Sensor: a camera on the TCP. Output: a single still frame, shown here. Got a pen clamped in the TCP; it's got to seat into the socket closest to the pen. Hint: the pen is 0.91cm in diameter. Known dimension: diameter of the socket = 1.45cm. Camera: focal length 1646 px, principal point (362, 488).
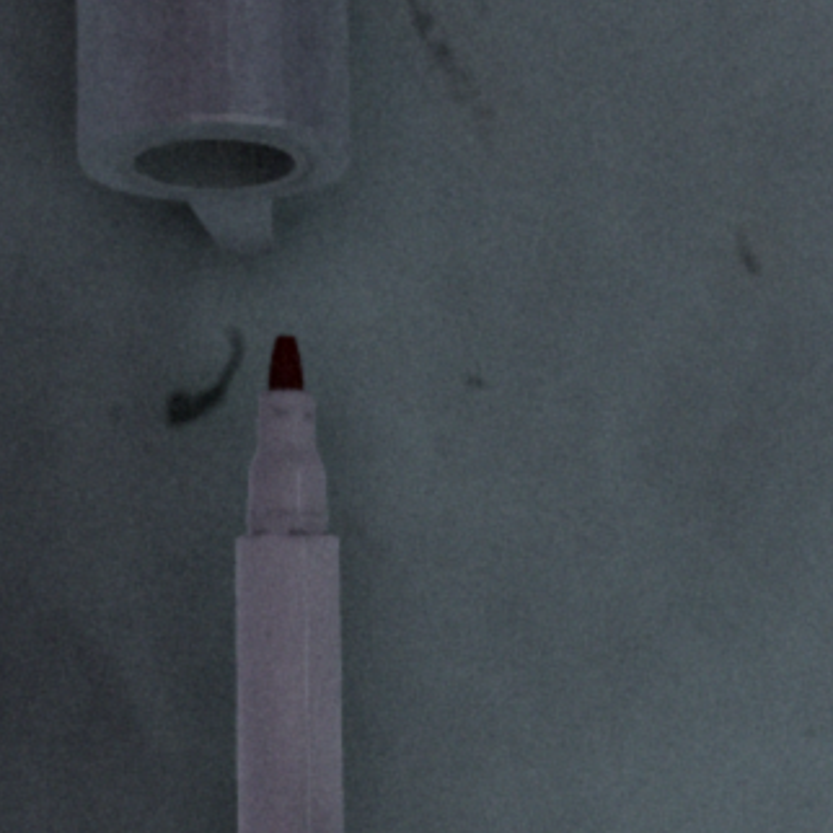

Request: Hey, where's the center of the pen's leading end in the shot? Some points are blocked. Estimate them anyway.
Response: (285, 335)
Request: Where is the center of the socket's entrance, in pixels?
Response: (215, 165)
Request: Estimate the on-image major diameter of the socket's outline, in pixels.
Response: 163
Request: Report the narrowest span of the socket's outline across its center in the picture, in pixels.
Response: 49
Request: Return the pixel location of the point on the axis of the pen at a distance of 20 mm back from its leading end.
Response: (287, 557)
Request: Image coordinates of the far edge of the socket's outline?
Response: (217, 188)
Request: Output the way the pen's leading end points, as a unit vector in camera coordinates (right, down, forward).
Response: [-0.01, -1.00, 0.10]
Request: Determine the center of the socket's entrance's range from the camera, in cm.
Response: 15.1 cm
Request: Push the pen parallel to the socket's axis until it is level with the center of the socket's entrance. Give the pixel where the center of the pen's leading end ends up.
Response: (282, 172)
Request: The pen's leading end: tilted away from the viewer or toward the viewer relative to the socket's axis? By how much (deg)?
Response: 0°
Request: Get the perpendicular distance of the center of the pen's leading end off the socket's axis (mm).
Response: 6.5
